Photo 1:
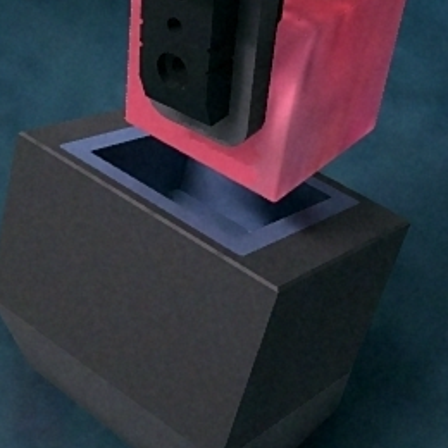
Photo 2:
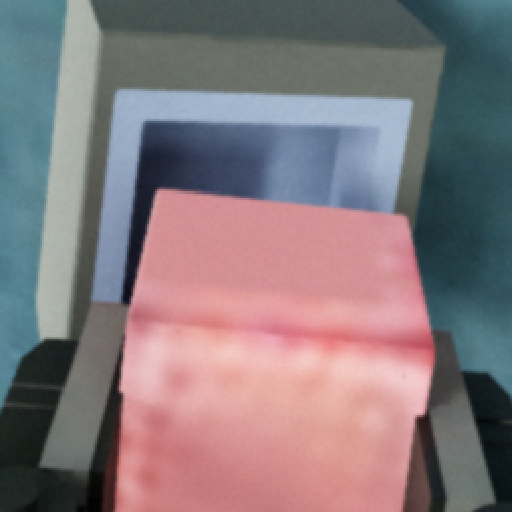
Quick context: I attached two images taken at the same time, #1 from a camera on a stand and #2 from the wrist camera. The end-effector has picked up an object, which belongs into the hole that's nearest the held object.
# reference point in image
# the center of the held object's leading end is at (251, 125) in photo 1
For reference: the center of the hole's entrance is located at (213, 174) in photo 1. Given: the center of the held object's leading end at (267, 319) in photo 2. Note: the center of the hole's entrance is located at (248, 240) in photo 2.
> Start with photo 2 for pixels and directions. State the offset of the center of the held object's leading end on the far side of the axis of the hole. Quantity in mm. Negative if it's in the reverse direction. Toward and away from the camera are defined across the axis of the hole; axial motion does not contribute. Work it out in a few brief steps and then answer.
Photo 2: leading end at (267, 319), hole at (248, 240)
Photo 1: leading end at (251, 125), hole at (213, 174)
Let g be the gap along the axis, d the offset away from photo 2's camera, and s the offset to the right in photo 2
s ≈ -2.1 mm
In photo 2 it looks 10.8 mm out along the axis: 0.53 g + 0.85 d + 0.01 s = 10.8
In photo 1 it looks 11.4 mm out along the axis: 0.91 g - 0.01 d + 0.41 s = 11.4
Solving: g = 13.5 mm, d = 4.3 mm
Answer: 4.3

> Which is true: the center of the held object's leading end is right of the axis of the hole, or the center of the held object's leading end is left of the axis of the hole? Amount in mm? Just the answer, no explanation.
left, 2.1 mm

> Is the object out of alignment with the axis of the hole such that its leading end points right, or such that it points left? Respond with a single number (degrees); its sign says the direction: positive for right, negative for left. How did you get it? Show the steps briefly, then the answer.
Leading end at (267, 319)
30 mm back along its center line: (264, 455)
If it were straight, that would be at (327, 457)
The difference has a component of 57.4 px left
At about 8.68 px/mm, that's 57.4 / 8.68 = 6.6 mm
Its rear end leans asin(6.6 / 30) = 13° that way, so its leading end points right
Answer: 13

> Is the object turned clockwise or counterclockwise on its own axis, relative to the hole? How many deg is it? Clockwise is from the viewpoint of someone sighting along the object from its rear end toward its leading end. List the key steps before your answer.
Across its leading end, its midline runs from (144, 306) to (389, 331)
Matched to the hole, that would run from (144, 304) to (388, 333)
So it's rolled about 1° counterclockwise
Answer: counterclockwise, 1 degree

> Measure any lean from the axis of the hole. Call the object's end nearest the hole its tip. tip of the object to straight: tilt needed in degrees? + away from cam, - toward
-7°

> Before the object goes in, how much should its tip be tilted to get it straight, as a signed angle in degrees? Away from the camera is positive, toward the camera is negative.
-7°
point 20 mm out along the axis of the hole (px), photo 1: (239, 84)
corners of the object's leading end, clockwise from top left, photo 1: (123, 121), (231, 59), (375, 128), (274, 204)
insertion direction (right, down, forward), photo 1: [-0.24, 0.84, 0.49]
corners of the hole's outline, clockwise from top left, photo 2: (143, 120), (381, 126), (343, 349), (114, 356)
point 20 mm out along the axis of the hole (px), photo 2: (281, 313)
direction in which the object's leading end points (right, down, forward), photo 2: [-0.03, -0.25, 0.97]
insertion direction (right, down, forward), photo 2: [-0.28, -0.27, 0.92]
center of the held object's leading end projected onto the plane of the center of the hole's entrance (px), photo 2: (246, 270)
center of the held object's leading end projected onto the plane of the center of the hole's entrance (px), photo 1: (233, 185)

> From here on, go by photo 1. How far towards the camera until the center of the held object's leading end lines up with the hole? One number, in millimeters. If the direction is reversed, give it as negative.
-2.2

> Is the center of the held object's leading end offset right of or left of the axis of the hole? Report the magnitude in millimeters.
right, 4.4 mm

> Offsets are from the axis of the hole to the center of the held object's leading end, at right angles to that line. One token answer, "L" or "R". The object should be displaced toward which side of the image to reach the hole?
L

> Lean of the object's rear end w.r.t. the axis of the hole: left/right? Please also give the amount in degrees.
left, 7 degrees
